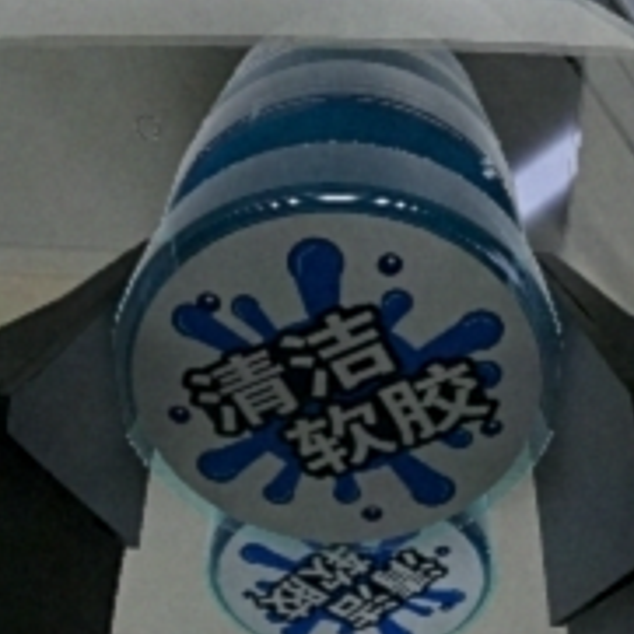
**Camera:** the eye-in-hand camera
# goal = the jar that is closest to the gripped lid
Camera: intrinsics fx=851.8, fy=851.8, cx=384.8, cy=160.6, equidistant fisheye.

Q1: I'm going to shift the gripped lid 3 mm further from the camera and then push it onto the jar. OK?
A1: Not yet. That move goes the wrong way. Move the gripped lid 3 mm nearer to the camera. Then guide it straight on.
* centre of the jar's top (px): [341, 277]
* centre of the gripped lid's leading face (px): [338, 340]
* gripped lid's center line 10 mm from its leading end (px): [337, 377]
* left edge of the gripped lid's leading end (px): [132, 324]
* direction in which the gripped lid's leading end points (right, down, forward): [-0.02, -0.35, 0.94]
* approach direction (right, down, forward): [-0.02, -0.37, 0.93]
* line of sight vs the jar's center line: 29°
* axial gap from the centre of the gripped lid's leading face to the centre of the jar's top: 14 mm
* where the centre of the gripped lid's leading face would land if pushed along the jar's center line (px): [341, 293]
